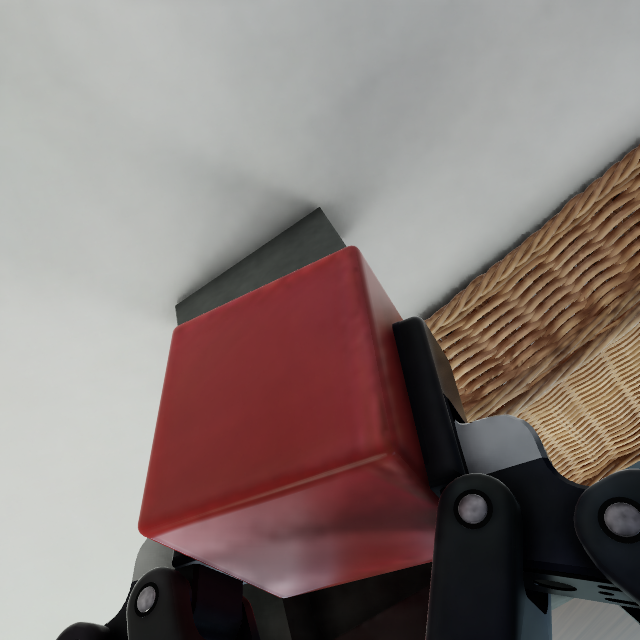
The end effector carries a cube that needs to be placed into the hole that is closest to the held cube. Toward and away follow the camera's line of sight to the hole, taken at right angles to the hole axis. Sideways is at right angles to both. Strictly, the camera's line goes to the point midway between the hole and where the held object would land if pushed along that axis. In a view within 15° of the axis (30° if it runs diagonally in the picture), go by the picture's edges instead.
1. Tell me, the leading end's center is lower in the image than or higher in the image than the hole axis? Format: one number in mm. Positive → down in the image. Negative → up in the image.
-9
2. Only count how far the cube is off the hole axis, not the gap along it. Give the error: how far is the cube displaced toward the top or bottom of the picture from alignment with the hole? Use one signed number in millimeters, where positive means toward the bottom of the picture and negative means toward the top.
-9 mm
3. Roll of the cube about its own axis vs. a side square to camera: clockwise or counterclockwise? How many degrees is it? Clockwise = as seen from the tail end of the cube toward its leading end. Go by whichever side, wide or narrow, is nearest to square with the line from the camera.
clockwise, 35°
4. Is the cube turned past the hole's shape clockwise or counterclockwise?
clockwise
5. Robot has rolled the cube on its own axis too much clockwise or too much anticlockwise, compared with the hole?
clockwise
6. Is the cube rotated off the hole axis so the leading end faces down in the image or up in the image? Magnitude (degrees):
0°
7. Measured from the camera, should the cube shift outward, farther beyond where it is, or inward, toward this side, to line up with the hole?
Outward
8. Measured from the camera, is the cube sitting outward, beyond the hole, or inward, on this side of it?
Inward
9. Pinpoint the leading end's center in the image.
(362, 473)
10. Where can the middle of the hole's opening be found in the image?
(351, 508)
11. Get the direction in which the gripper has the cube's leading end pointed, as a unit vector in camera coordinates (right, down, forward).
[0.47, 0.59, 0.65]
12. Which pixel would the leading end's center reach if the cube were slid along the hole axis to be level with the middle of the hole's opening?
(373, 483)
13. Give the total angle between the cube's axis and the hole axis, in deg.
0°
